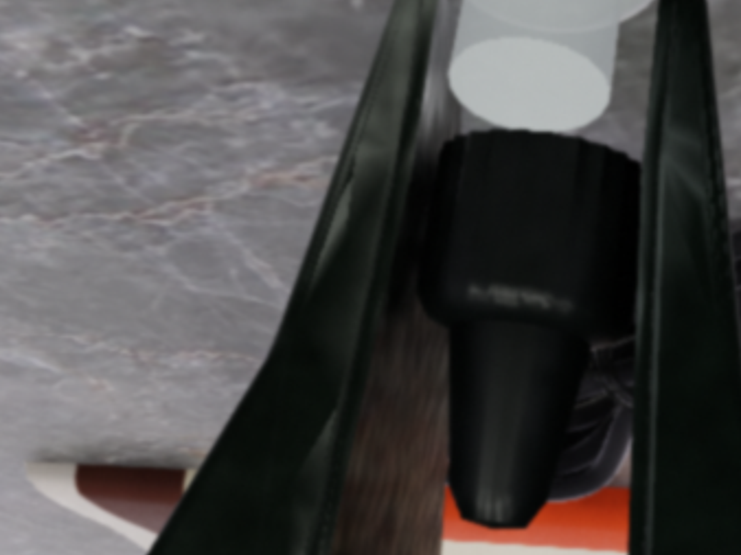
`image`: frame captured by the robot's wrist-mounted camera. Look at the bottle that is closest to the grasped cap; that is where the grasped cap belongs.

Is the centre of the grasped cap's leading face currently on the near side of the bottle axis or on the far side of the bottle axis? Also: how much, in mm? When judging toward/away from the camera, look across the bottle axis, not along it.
far side, 4 mm
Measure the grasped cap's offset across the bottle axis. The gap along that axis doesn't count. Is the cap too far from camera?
Yes
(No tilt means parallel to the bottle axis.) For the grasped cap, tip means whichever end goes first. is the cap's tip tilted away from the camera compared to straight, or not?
no
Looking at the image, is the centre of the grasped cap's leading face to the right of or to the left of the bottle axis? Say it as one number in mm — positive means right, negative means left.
2
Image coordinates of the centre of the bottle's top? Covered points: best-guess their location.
[529, 87]
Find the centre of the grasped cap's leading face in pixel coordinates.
[544, 165]
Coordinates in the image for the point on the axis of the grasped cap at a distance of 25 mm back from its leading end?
[494, 516]
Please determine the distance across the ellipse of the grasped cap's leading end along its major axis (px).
212 px
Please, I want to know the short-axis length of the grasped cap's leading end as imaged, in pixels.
64 px
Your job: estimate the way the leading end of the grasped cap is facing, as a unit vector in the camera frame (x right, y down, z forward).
[0.14, -0.95, 0.29]
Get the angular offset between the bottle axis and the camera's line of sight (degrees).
55°
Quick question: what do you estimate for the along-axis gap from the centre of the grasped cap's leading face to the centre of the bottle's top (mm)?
4 mm
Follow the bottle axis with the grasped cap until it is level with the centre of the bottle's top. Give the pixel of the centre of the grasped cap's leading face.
[551, 118]
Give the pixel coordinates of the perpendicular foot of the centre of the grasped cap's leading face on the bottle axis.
[521, 134]
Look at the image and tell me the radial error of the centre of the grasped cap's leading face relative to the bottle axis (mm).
4 mm
